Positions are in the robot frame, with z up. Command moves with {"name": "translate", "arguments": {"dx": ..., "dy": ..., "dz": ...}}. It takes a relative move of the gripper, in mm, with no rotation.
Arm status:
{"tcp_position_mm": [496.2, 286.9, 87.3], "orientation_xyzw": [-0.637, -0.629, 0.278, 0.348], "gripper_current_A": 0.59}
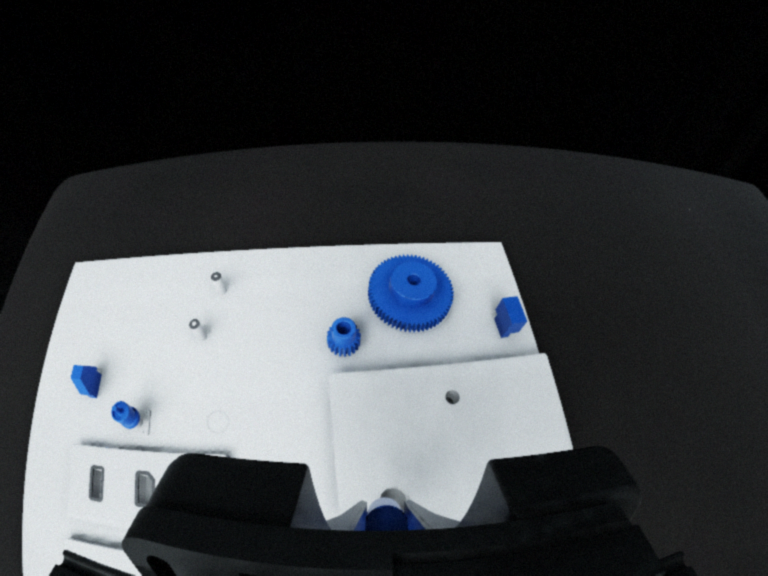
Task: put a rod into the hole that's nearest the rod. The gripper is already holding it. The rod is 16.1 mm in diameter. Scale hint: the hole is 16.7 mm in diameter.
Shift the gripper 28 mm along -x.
{"name": "translate", "arguments": {"dx": -28.0, "dy": 0.0, "dz": 0.0}}
